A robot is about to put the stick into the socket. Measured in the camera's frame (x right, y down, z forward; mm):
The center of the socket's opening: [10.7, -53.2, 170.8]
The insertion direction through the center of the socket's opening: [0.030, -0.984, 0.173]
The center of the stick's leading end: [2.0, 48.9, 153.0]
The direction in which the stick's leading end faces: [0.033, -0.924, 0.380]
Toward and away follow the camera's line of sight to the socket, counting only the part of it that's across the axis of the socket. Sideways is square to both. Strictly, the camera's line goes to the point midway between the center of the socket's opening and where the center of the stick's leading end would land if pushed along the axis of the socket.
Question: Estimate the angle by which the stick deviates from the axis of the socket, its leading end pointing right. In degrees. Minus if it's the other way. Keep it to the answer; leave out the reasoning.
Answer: 0
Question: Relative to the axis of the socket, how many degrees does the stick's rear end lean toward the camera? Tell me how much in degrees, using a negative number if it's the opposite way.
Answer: 12
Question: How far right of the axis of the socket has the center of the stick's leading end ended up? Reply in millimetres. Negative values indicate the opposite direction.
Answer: -5.6
